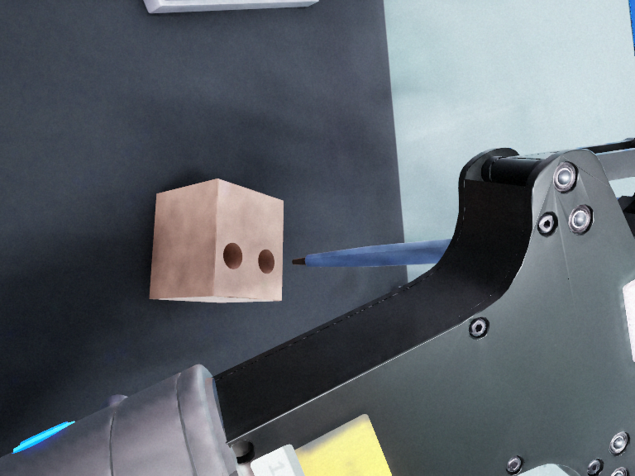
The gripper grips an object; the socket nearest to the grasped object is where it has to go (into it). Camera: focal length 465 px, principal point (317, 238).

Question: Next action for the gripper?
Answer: Move the object 2.4 mm further from the camera. Then slide it straight in.
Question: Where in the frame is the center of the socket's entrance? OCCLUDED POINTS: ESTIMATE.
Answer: (266, 261)
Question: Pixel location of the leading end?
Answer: (293, 262)
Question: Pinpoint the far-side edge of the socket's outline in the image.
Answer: (274, 260)
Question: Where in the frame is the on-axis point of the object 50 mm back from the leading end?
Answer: (389, 255)
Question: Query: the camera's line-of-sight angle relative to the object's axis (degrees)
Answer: 52°
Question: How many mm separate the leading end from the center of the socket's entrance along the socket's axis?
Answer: 18.9 mm
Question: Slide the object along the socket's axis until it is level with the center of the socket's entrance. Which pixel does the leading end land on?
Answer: (263, 264)
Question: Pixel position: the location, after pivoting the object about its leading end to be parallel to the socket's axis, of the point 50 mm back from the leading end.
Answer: (390, 253)
